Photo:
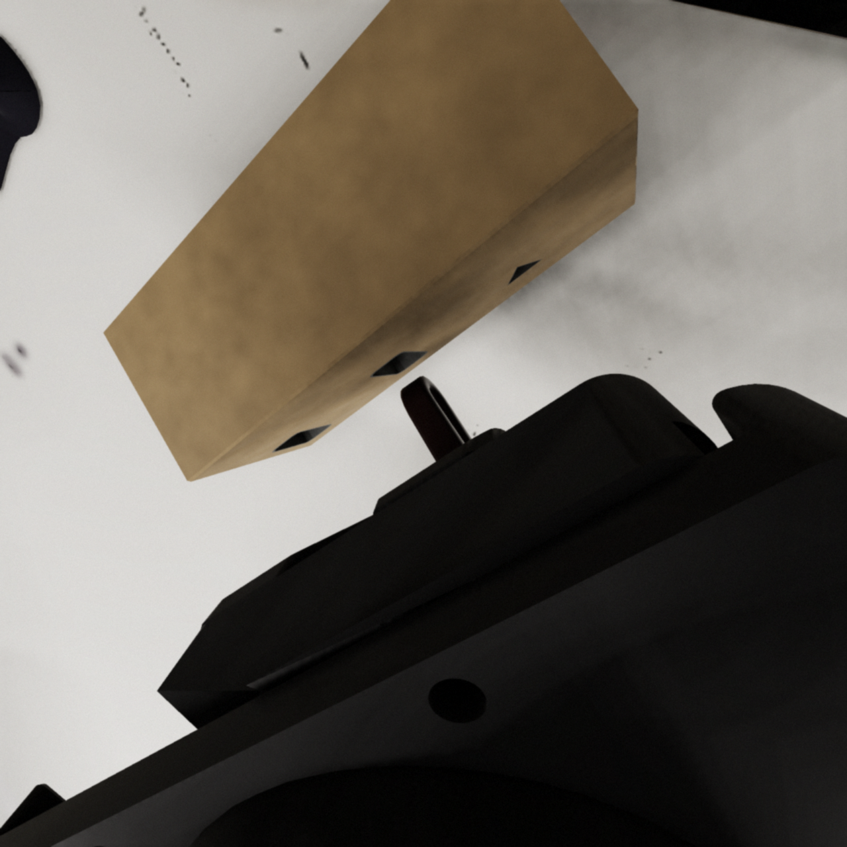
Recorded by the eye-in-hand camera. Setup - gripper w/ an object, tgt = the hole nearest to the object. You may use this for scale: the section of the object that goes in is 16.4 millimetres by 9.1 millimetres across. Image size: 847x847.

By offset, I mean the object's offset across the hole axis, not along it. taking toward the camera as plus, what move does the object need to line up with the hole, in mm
-2.0 mm
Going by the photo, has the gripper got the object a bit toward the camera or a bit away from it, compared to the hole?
A bit toward the camera, 2.0 mm.
